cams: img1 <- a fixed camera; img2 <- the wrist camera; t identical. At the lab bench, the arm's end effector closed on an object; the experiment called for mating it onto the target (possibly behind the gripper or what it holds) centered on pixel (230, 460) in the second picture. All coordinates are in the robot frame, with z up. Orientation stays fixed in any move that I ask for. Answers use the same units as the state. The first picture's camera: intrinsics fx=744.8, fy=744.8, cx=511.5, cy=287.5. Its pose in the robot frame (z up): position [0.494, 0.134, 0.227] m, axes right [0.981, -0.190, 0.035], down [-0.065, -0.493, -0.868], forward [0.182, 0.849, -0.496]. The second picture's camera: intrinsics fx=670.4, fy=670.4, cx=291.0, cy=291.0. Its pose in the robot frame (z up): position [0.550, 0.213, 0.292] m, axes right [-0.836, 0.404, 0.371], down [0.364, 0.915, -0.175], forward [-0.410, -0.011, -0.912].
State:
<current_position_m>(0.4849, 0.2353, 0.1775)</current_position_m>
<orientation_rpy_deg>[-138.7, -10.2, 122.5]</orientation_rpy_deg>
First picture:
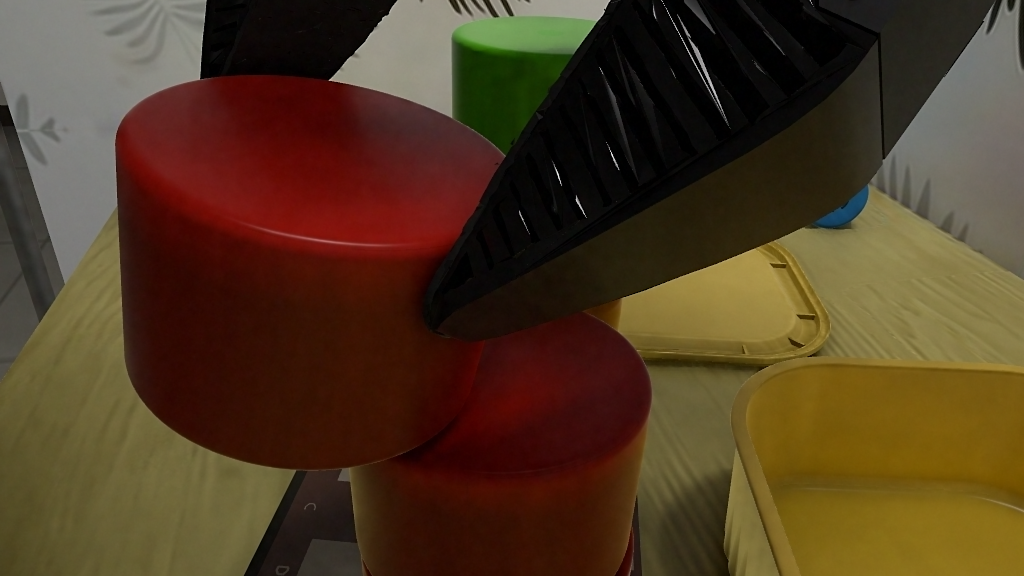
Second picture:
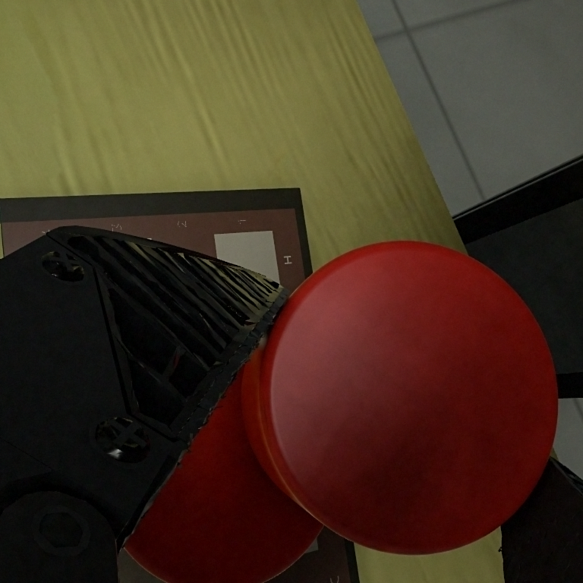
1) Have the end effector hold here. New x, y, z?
(0.4849, 0.2353, 0.1775)

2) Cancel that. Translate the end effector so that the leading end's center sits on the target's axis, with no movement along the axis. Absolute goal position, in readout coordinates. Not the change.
(0.5163, 0.2355, 0.1775)
